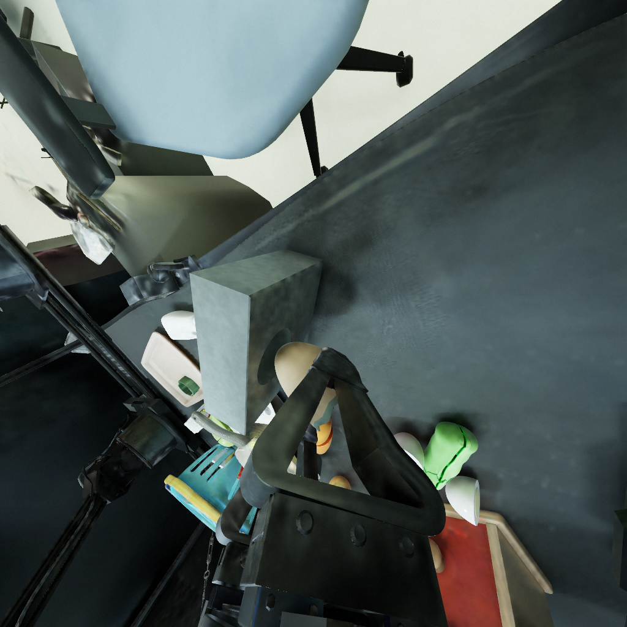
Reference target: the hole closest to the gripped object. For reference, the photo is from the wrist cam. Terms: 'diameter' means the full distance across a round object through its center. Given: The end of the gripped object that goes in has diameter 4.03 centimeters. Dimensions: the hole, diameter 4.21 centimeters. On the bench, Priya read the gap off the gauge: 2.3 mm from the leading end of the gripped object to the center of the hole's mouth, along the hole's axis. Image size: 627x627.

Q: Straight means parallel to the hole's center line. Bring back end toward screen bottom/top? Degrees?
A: Toward screen top, 15°

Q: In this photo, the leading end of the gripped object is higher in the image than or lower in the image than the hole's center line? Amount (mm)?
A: higher, 5.3 mm

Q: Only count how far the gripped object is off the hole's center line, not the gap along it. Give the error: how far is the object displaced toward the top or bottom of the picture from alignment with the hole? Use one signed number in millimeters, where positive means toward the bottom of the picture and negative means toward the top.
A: -5.3 mm

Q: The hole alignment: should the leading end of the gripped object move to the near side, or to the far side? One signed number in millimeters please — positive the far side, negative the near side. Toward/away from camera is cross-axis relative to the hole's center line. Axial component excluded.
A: +4.9

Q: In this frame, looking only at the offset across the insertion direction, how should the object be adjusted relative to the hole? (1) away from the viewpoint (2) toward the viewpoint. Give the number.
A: 1
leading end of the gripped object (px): [279, 349]
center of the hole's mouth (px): [275, 356]
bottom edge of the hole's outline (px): [262, 385]
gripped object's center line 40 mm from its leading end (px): [326, 388]
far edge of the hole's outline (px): [284, 359]
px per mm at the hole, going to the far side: 0.5
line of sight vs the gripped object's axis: 73°
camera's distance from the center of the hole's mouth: 15.3 cm
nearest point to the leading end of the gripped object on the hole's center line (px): [278, 357]
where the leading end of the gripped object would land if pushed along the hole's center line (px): [276, 348]
